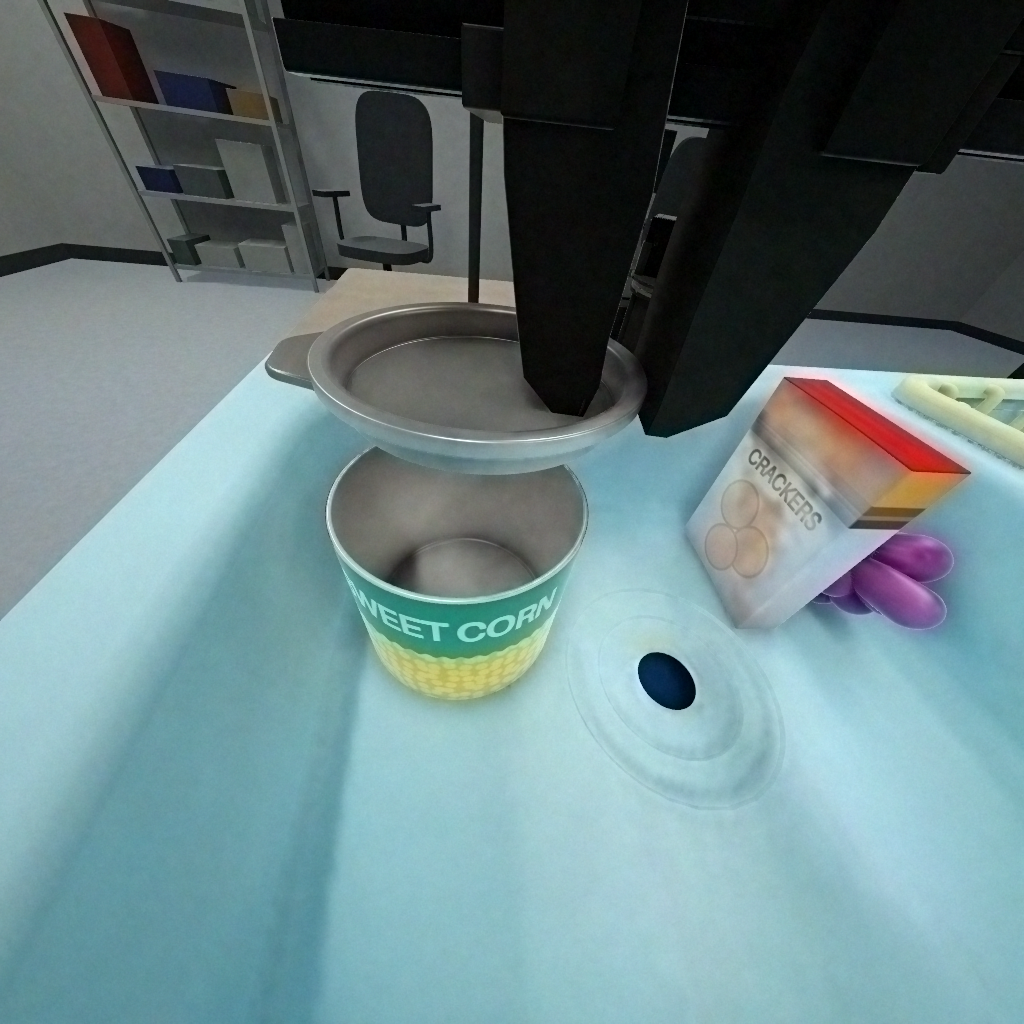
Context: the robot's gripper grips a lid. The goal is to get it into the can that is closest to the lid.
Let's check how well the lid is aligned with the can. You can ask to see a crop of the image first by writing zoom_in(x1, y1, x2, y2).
zoom_in(180, 230, 720, 770)
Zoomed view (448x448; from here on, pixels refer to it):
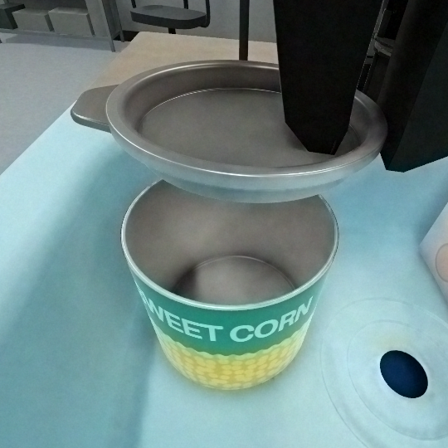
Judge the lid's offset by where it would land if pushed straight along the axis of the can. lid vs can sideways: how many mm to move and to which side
3.9 mm, left
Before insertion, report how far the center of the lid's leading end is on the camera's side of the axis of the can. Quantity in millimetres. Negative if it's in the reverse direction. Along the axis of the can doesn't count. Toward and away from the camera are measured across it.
-7.1
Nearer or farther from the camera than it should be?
farther
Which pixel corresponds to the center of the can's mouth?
(235, 216)
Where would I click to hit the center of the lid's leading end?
(252, 135)
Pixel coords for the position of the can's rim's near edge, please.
(230, 305)
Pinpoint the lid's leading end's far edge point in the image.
(251, 94)
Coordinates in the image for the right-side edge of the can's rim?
(333, 219)
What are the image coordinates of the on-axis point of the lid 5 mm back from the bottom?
(253, 116)
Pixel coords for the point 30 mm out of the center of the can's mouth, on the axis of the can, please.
(235, 110)
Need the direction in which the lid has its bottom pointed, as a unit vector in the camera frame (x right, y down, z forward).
[-0.09, 0.70, 0.71]
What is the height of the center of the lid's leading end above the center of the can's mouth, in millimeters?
21.2
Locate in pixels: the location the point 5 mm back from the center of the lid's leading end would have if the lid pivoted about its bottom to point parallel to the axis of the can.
(253, 115)
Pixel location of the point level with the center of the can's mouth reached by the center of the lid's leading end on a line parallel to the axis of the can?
(249, 201)
